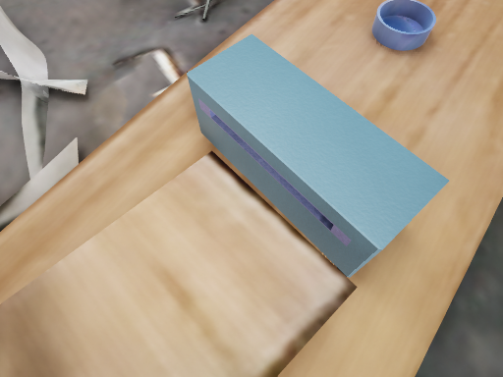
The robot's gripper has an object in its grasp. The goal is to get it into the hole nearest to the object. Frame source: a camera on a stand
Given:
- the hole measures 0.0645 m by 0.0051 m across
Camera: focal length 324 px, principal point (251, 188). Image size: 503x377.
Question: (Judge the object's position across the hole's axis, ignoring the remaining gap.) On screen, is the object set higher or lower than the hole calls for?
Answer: lower

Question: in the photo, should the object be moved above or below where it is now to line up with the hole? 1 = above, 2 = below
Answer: 1

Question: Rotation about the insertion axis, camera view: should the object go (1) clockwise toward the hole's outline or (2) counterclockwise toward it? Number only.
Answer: 1

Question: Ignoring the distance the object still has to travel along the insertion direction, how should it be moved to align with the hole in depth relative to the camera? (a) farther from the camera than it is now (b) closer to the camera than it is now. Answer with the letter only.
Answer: a

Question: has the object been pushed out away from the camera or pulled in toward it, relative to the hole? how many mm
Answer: pulled in toward the camera, 13.8 mm

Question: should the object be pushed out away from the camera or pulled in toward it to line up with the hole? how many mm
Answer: pushed out away from the camera, 13.8 mm
